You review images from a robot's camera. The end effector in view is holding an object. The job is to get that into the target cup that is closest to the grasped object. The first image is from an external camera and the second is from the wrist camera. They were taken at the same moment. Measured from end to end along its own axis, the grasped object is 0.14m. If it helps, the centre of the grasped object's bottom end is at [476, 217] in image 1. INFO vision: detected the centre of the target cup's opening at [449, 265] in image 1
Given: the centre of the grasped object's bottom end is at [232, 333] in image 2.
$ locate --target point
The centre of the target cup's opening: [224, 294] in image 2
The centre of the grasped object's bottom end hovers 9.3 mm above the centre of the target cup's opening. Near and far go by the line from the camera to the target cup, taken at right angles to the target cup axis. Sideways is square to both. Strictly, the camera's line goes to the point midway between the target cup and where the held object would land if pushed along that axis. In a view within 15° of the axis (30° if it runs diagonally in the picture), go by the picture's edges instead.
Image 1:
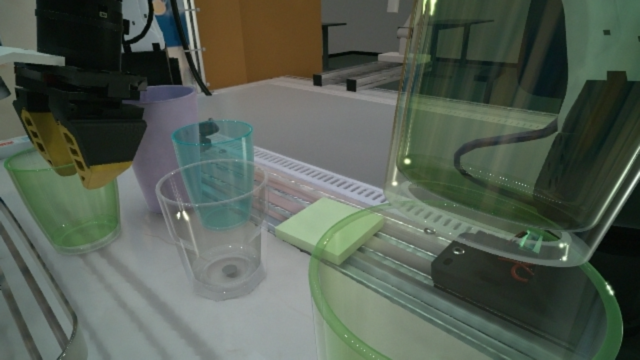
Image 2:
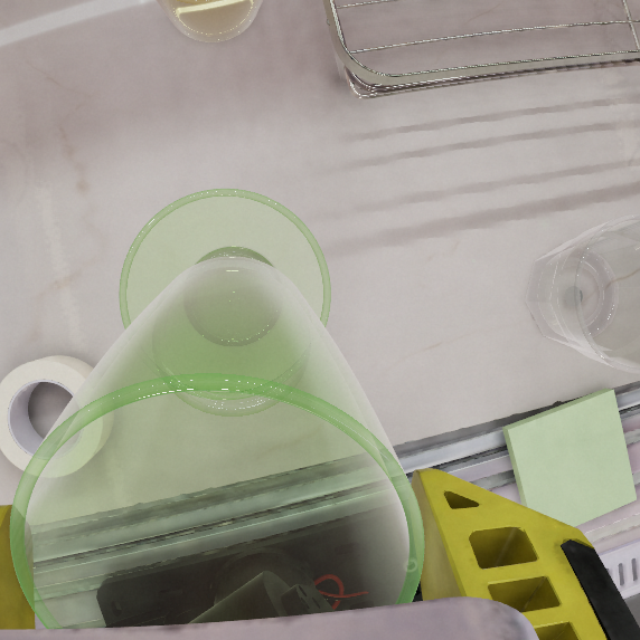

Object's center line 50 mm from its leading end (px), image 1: [535, 51]
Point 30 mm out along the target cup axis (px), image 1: [463, 171]
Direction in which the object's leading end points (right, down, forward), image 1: [-0.22, 0.94, 0.26]
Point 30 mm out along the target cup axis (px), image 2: [220, 293]
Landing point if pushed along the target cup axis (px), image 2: [232, 332]
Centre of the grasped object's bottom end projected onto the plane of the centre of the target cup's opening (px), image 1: [472, 243]
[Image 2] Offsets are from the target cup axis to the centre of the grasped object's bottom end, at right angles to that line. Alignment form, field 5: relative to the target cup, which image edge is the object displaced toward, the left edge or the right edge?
Right edge
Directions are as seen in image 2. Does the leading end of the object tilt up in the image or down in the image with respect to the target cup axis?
Up
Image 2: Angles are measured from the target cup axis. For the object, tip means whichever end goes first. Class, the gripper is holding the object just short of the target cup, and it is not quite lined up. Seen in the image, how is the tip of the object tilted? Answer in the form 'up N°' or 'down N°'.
up 17°
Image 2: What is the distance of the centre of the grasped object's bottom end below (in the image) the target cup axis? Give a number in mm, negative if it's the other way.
14.9
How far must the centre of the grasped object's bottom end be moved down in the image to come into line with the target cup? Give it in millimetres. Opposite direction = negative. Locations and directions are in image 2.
-14.9
